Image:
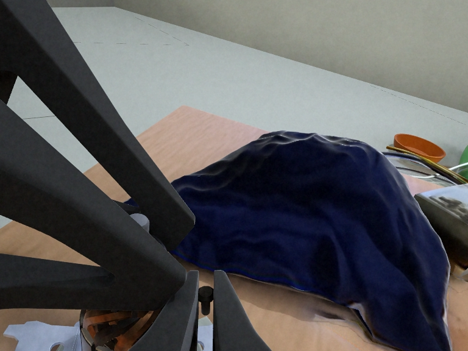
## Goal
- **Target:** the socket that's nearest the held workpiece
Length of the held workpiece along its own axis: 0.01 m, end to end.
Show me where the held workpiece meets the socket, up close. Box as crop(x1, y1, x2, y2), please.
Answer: crop(150, 251, 250, 351)
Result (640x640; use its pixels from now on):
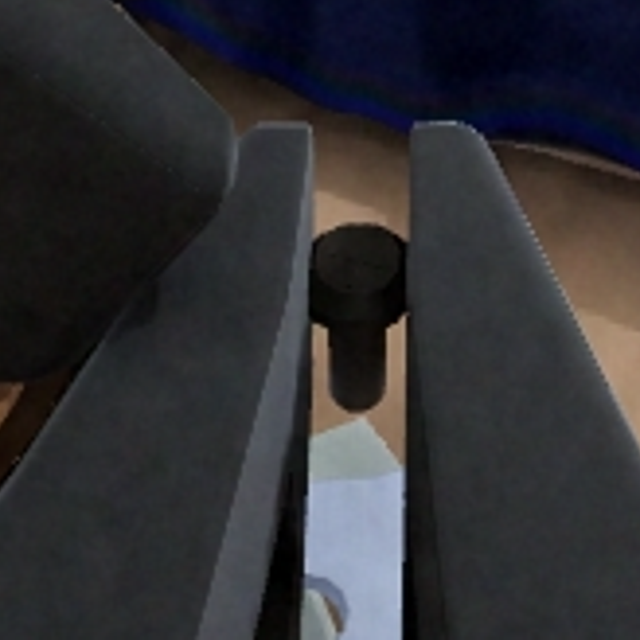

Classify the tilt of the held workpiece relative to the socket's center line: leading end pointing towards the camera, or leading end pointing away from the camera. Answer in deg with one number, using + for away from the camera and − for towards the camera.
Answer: 1.5

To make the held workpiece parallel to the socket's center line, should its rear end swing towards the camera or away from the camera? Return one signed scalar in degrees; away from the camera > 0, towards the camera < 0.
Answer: 1.5

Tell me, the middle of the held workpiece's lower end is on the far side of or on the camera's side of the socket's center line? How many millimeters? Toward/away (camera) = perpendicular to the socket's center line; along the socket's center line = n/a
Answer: camera's side, 2.4 mm

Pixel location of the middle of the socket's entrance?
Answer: (308, 611)

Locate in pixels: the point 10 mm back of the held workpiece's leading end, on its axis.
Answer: (357, 256)

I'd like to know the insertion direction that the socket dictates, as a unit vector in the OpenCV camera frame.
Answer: [-0.19, 0.83, 0.52]

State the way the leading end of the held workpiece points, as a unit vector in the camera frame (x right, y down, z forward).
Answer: [-0.04, 0.84, 0.54]

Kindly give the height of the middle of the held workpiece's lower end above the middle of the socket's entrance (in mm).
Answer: 22.4 mm

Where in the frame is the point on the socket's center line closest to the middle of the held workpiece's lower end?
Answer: (368, 351)

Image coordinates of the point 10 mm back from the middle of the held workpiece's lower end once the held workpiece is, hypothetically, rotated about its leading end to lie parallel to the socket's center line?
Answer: (388, 257)

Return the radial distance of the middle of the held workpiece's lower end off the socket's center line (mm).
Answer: 2.4 mm
